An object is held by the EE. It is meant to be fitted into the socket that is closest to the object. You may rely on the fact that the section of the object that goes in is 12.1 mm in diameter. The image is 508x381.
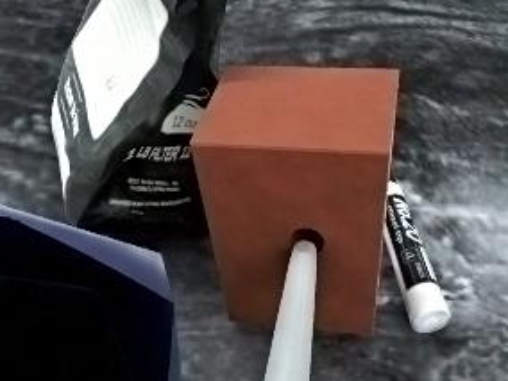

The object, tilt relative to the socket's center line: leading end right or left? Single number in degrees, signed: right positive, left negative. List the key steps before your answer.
Leading end at (305, 245)
50 mm back along its center line: (290, 350)
If it were straight, that would be at (281, 348)
The difference has a component of 9.5 px right
At about 3.05 px/mm, that's 9.5 / 3.05 = 3.1 mm
Its tail end leans asin(3.1 / 50) = 4° that way, so its leading end points left
So: -4

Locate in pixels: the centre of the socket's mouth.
(307, 241)

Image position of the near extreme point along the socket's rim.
(310, 228)

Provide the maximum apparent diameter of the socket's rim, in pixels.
35 px

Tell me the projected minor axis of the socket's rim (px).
26 px

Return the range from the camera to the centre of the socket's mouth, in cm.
21.4 cm

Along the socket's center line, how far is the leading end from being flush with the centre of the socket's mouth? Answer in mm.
0.2 mm

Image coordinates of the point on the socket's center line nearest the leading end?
(307, 242)
